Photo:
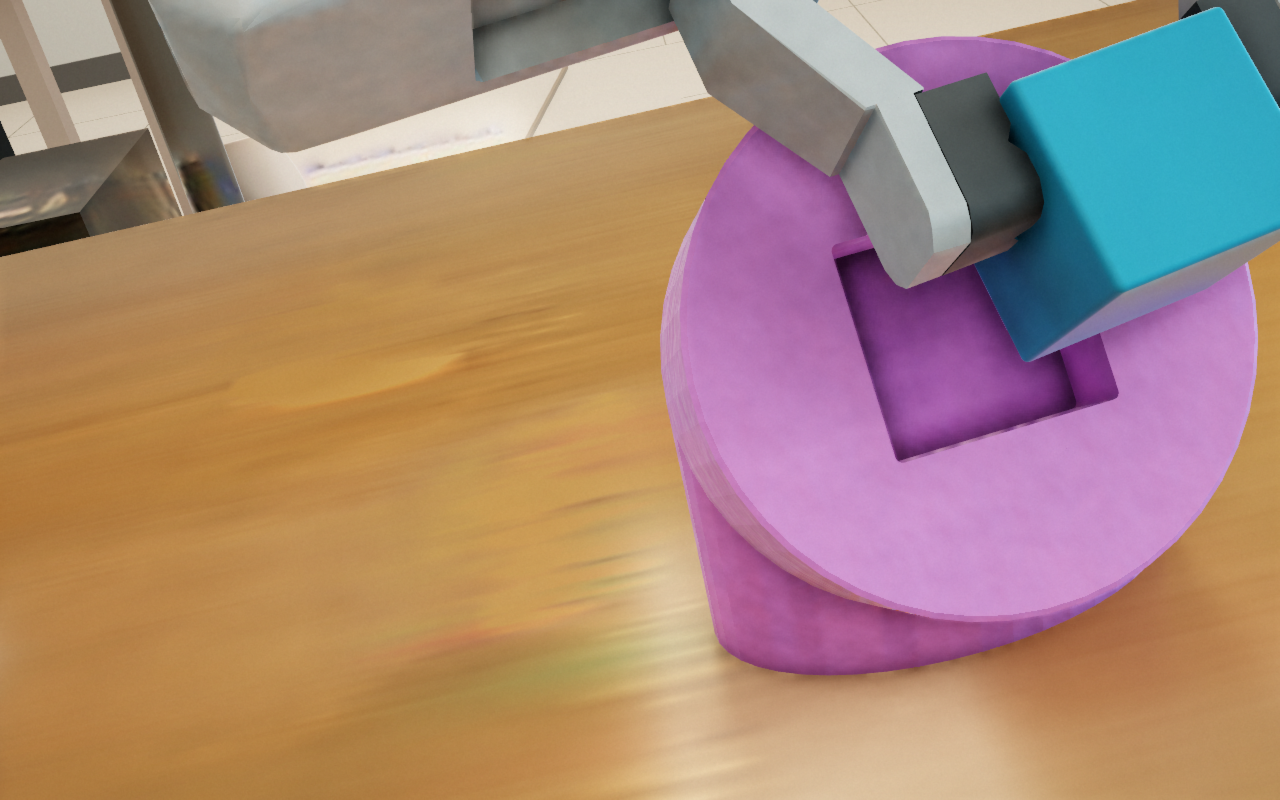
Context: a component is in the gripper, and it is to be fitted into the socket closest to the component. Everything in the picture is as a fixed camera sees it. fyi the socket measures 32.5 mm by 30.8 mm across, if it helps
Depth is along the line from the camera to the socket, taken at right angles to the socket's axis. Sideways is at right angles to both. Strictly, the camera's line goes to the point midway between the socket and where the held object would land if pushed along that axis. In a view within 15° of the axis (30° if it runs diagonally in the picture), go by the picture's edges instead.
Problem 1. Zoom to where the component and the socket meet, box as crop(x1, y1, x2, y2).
crop(500, 0, 1280, 780)
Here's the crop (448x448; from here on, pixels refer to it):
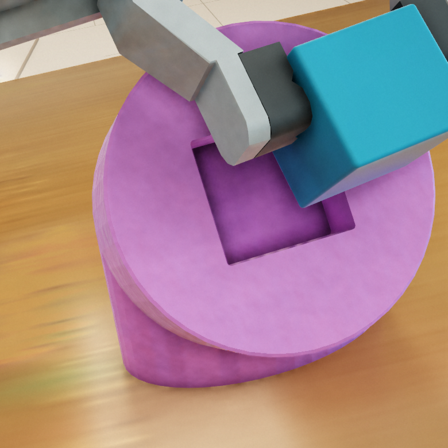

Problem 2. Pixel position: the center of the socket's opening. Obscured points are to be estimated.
[273, 184]

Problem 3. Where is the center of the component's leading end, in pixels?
[327, 136]

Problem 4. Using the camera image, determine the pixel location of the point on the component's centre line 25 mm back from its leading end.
[378, 89]

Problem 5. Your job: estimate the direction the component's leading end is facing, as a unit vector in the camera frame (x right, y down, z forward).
[-0.09, 0.25, 0.96]

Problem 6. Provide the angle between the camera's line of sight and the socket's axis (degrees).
21°

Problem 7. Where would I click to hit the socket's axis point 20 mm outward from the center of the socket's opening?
[305, 169]

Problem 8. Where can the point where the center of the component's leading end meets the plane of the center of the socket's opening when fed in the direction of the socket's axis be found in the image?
[318, 140]

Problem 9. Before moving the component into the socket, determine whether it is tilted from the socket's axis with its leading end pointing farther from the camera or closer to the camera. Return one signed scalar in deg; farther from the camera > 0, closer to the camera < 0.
-5

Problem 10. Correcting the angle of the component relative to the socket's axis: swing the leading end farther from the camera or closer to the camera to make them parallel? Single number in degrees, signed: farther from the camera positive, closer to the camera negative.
5

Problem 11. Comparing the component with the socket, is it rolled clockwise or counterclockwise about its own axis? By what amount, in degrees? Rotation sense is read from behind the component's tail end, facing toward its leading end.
Counterclockwise, 6°

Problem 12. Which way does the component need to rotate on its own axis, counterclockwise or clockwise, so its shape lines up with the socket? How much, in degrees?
Clockwise, 6°

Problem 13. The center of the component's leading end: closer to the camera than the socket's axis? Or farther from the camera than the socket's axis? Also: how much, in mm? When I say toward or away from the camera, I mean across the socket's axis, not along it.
Farther, 15.0 mm

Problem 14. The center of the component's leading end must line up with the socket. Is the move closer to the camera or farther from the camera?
Closer

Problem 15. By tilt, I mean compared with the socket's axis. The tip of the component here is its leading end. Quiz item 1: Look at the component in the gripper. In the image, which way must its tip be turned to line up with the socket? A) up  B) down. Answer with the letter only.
A

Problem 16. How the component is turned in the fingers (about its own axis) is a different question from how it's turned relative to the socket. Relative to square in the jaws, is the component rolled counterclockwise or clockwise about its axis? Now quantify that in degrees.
Counterclockwise, 1°
